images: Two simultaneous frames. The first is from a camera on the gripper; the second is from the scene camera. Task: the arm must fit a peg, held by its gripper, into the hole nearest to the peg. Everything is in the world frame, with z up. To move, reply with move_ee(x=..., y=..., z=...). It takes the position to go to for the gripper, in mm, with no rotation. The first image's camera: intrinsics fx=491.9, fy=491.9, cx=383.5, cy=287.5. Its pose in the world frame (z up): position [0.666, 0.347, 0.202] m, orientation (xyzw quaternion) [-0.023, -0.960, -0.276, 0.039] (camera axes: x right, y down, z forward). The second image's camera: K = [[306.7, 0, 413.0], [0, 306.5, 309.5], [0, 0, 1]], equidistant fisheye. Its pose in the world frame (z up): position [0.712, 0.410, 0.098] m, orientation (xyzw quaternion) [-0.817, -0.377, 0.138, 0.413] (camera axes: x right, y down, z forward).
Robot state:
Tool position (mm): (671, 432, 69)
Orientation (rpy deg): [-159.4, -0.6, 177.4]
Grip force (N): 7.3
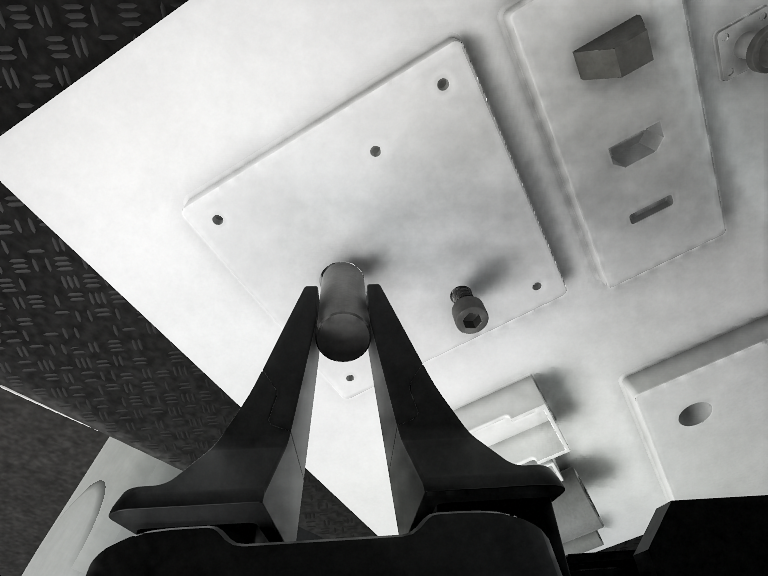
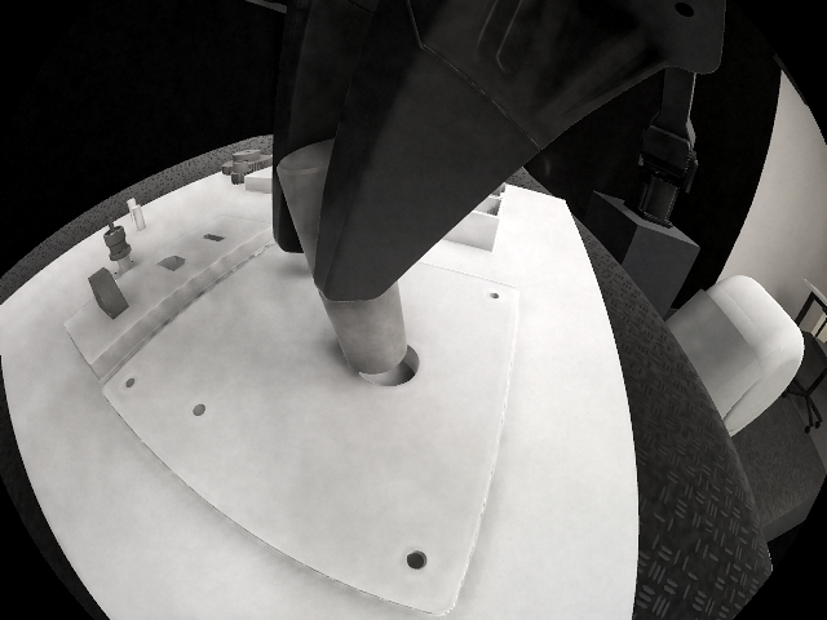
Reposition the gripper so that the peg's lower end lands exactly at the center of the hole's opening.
move_ee(x=672, y=436, z=62)
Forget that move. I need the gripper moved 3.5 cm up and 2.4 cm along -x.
move_ee(x=647, y=432, z=104)
